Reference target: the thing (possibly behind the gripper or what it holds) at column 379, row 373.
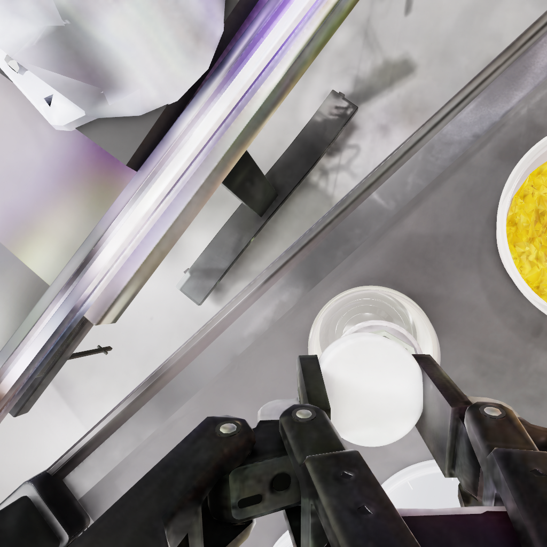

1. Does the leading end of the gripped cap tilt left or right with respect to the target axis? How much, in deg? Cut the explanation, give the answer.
Left, 8 degrees
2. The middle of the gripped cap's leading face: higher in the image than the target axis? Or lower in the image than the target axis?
Lower
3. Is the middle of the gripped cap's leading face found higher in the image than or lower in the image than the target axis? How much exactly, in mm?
Lower, 3 mm
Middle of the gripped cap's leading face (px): (363, 383)
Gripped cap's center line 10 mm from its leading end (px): (369, 388)
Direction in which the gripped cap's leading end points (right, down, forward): [0.01, 0.08, 1.00]
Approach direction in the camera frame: [0.16, 0.04, 0.99]
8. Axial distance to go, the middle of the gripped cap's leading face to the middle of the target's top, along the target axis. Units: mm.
Hard to tell when looking along the axis: about 0 to 11 mm. A look from the side would settle it.
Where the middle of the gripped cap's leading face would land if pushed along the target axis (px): (363, 380)
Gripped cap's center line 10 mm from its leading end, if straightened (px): (364, 389)
